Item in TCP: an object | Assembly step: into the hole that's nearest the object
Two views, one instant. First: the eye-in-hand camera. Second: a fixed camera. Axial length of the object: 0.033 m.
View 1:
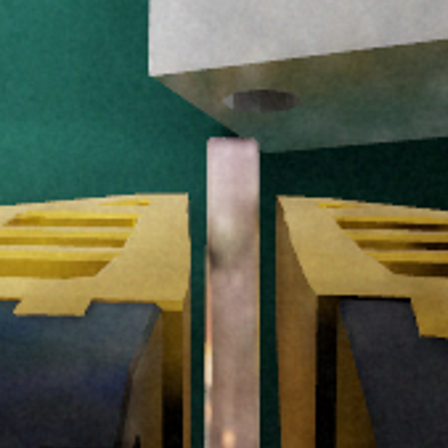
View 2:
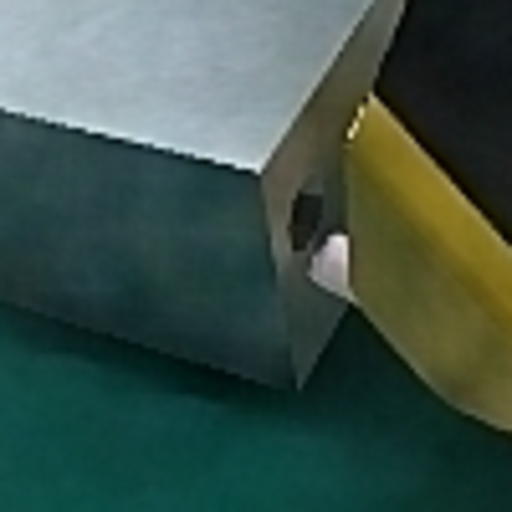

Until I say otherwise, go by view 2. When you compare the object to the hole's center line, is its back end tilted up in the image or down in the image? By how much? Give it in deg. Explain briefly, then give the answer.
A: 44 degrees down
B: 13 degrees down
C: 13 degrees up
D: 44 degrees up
Leading end at (322, 254)
10 mm back along its center line: (409, 301)
If it were straight, that would be at (415, 279)
The difference has a component of 23.6 px down in the image
At about 10.18 px/mm, that's 23.6 / 10.18 = 2.3 mm
Its back end leans asin(2.3 / 10) = 13° that way, so its leading end points up in the image
So: B
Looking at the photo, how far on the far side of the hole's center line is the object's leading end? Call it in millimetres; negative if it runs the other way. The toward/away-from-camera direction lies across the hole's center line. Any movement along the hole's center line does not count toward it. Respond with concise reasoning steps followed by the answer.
View 2: leading end at (322, 254), hole at (306, 212)
View 1: leading end at (232, 138), hole at (261, 101)
Let g be the gap along the axis, d the offset away from view 2's camera, and s the offset downward in view 2
s ≈ 3.7 mm
In view 2 it looks 2.6 mm out along the axis: 0.93 g + 0.36 d - 0.01 s = 2.6
In view 1 it looks -3.3 mm across the axis (right is positive): 0.86 d - 0.5 s = -3.3
Solving: g = 3.5 mm, d = -1.7 mm
So: -1.7
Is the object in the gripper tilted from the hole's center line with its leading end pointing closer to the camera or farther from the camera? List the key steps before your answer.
If it were straight, the object would be seen about 70° from end-on
It's seen about 77° from end-on
Its back end leans 77 - 70 = 7° farther from the camera, so its leading end points closer to the camera
So: Closer
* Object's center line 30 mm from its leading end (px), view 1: (232, 435)
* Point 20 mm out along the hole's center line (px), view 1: (267, 296)
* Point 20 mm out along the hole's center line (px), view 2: (494, 260)
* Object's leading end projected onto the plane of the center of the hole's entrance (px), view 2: (291, 246)
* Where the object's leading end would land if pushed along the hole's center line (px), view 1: (232, 107)
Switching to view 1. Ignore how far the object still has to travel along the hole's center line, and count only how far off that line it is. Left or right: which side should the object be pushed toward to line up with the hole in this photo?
right
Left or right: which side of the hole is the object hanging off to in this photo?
left
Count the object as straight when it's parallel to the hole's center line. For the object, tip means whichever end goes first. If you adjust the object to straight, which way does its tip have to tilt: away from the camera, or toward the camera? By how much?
Away from the camera, 15 degrees
